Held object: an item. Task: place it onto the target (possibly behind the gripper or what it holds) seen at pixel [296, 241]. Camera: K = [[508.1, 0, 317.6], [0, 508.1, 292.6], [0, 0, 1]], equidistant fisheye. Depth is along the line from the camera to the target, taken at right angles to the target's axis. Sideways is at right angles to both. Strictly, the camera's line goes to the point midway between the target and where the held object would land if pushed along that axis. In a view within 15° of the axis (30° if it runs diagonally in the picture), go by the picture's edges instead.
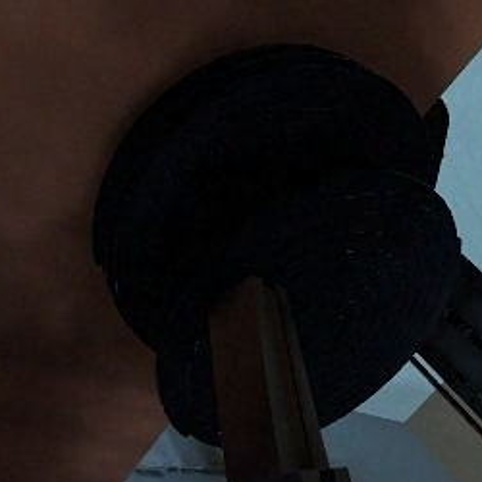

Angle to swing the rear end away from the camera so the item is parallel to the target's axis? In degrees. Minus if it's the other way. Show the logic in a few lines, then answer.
Leading end at (324, 328)
10 mm back along its center line: (340, 348)
If it were straight, that would be at (340, 347)
The difference has a component of 0.2 px away from the camera
At about 1.59 px/mm, that's 0.2 / 1.59 = 0.1 mm
Its rear end leans asin(0.1 / 10) = 1° that way, so its leading end points toward the camera
Answer: -1
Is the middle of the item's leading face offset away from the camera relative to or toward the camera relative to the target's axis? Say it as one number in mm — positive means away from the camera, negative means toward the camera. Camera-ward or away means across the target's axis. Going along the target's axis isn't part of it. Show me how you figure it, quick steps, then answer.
Leading end at (324, 328), target at (296, 241)
Gap along the axis ≈ 18.0 mm
Pushed straight on, it lands at (296, 297)
Its miss has a component of 41.5 px away from the camera
Scale that way ≈ 1.92 px/mm
Offset = 41.5 / 1.92 = 21.6 mm
Answer: 21.6
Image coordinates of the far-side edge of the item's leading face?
(377, 381)
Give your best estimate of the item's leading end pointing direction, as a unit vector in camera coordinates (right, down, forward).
[-0.53, -0.60, 0.60]
